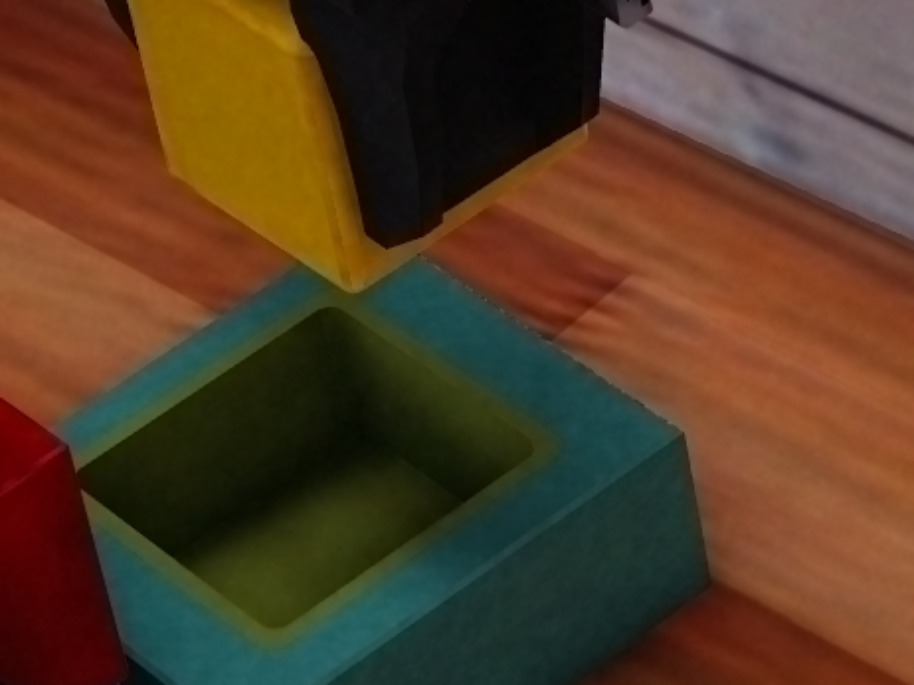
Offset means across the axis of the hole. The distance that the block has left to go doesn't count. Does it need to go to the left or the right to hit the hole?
left
